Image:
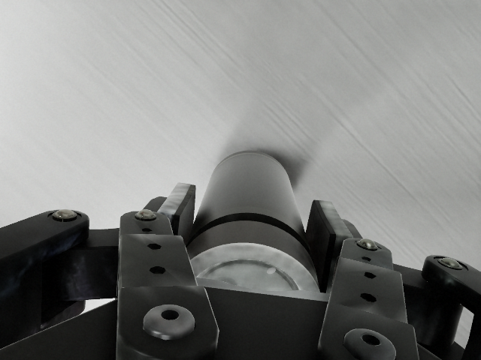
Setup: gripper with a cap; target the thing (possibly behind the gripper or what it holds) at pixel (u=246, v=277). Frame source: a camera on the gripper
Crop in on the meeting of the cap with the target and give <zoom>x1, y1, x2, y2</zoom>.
<zoom>110, 100, 370, 360</zoom>
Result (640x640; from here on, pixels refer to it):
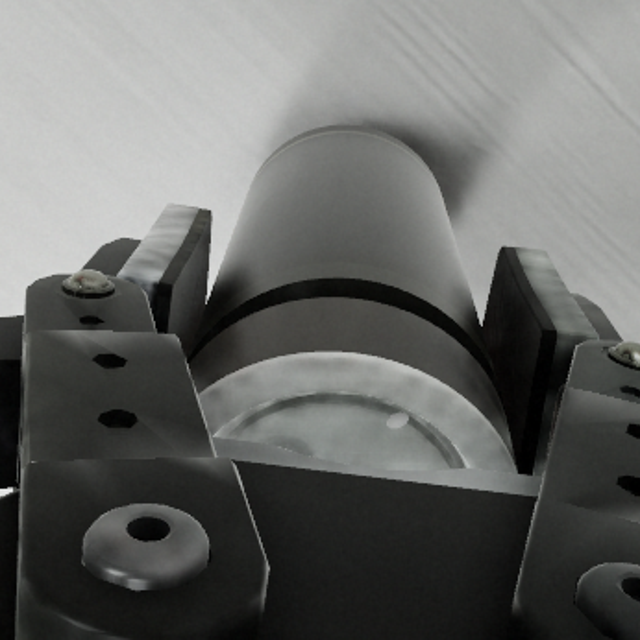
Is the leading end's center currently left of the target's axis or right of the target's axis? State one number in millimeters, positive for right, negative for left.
-0.2
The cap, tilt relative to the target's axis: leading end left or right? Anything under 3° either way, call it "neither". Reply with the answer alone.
neither
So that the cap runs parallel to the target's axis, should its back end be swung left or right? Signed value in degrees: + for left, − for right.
-0.7
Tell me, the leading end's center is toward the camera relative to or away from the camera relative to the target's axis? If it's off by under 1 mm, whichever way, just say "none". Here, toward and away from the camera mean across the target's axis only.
none
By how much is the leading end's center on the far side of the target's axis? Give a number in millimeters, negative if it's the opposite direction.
0.5
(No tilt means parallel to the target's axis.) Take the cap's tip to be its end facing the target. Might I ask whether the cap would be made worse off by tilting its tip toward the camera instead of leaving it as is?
Yes
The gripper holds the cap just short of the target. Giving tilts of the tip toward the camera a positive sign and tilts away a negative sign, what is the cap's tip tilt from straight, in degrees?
+5.8°
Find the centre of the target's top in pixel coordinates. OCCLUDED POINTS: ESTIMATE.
[337, 435]
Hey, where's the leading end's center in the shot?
[335, 452]
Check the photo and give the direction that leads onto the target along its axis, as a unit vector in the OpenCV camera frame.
[0.02, -0.26, 0.97]
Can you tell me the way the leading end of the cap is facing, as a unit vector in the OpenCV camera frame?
[0.04, -0.36, 0.93]
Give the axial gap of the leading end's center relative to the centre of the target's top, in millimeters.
3.0 mm
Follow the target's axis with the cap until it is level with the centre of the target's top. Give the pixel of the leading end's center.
[335, 439]
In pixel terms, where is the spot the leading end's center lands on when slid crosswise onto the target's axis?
[337, 448]
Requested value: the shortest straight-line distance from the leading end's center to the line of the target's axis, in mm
0.6 mm
